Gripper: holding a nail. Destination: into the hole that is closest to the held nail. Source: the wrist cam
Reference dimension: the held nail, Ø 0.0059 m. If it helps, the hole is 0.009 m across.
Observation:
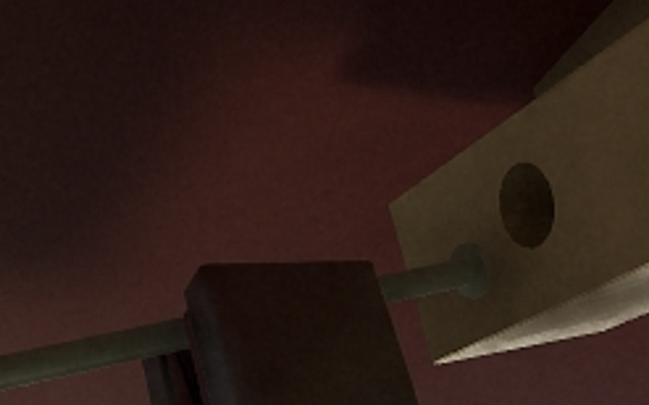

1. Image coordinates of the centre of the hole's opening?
[526, 205]

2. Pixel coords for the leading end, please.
[473, 269]

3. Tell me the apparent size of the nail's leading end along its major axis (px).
55

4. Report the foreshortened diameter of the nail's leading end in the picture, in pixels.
35

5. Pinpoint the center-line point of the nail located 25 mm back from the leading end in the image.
[278, 312]

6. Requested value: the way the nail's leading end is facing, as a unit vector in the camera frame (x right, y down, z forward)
[0.83, -0.19, 0.51]

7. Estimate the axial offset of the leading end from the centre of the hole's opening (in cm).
0.37

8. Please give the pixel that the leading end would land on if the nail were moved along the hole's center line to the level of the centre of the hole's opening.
[501, 265]

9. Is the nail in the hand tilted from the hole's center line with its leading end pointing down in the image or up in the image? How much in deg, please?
2 degrees up

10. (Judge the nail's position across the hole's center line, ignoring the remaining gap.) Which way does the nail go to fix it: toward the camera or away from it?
Toward the camera, 5.7 mm.

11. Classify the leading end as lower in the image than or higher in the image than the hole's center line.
lower

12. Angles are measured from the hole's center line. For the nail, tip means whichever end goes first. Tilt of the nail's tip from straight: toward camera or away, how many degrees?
Away, 4°

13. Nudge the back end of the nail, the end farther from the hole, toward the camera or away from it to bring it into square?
Away from it
